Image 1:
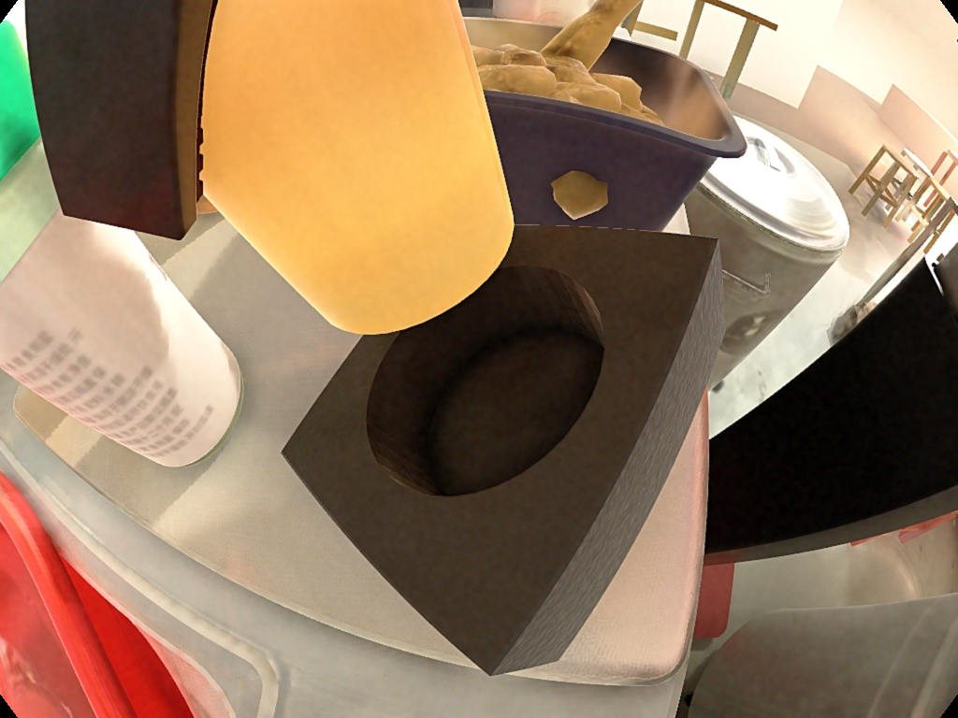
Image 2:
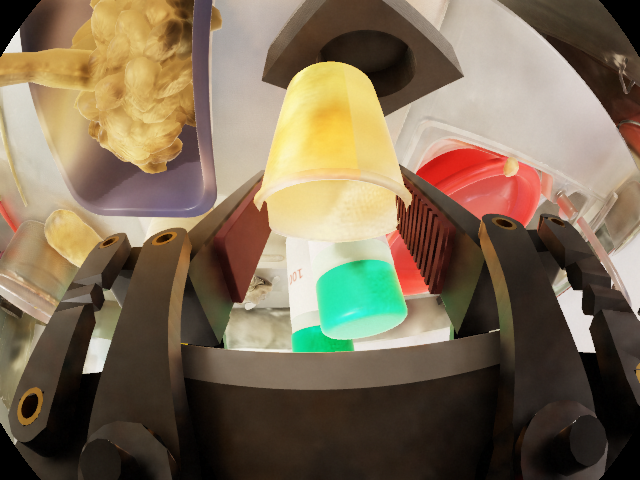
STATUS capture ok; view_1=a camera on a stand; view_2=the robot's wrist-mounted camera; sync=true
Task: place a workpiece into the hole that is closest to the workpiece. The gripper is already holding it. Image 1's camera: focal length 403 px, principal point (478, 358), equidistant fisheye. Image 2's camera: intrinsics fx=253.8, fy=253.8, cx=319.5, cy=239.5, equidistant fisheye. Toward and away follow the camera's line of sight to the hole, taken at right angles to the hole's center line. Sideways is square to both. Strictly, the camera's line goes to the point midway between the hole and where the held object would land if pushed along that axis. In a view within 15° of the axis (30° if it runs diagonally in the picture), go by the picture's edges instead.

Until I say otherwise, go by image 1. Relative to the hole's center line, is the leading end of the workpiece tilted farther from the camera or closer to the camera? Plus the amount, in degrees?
Farther, 7 degrees
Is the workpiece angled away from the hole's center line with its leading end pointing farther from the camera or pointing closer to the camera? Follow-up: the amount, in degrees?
Farther, 7 degrees
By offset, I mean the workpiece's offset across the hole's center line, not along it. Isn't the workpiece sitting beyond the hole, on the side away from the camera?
Yes
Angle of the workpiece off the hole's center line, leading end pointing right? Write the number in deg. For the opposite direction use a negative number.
-8
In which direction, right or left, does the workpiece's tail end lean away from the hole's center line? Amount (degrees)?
Right, 8 degrees
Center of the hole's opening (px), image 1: (469, 364)
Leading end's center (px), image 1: (413, 255)
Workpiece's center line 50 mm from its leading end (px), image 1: (295, 44)
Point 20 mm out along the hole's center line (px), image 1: (412, 300)
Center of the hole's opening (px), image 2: (366, 68)
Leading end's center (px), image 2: (330, 95)
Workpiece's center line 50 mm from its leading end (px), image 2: (332, 171)
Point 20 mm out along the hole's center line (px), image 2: (368, 94)
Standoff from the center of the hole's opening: 17 mm
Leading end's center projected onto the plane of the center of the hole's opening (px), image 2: (330, 73)
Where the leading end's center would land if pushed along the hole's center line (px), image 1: (454, 306)
